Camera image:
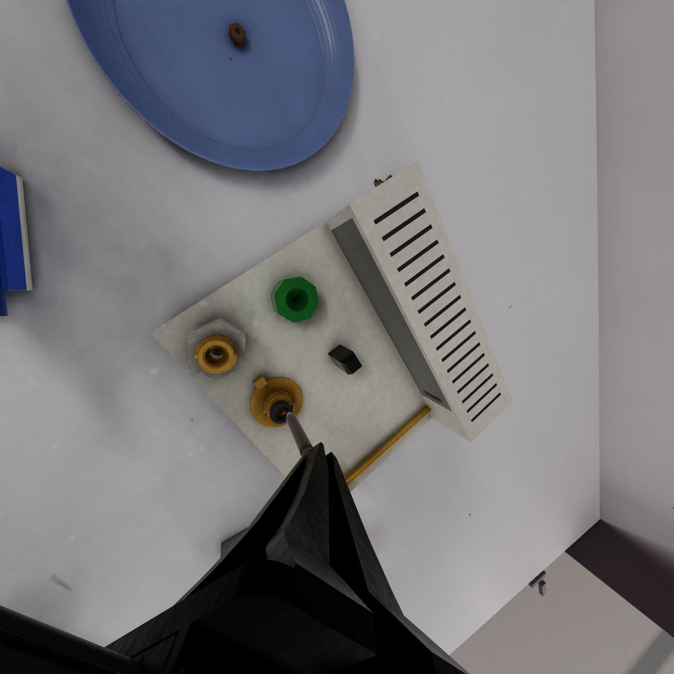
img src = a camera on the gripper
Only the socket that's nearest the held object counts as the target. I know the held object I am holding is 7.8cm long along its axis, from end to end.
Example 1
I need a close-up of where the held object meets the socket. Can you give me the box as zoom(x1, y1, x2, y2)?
zoom(230, 350, 330, 450)
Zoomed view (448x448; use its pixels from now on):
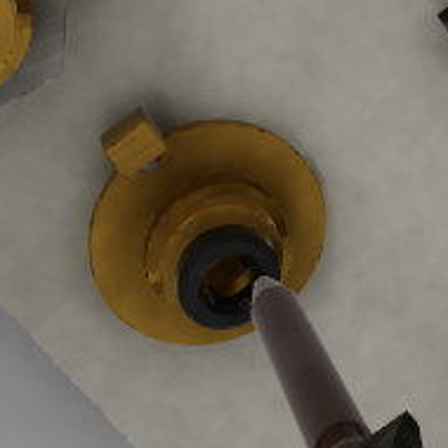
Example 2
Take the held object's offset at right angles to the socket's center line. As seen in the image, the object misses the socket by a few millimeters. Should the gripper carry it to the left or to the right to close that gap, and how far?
To the left, 4.9 mm
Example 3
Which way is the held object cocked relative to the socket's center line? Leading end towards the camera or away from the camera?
Away
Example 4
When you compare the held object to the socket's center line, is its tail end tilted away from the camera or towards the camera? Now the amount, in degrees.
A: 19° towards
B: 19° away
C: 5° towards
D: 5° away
C
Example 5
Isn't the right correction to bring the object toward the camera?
No
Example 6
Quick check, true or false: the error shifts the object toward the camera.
True
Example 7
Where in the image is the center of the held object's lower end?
[263, 285]
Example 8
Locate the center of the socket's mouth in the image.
[231, 284]
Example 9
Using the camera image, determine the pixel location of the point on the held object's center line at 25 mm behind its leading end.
[292, 344]
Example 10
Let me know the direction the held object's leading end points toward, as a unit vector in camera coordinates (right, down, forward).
[-0.34, -0.08, 0.94]
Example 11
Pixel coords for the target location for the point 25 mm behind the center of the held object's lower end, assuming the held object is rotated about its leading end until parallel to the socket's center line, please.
[296, 359]
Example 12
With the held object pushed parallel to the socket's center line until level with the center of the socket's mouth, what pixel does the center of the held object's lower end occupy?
[253, 262]
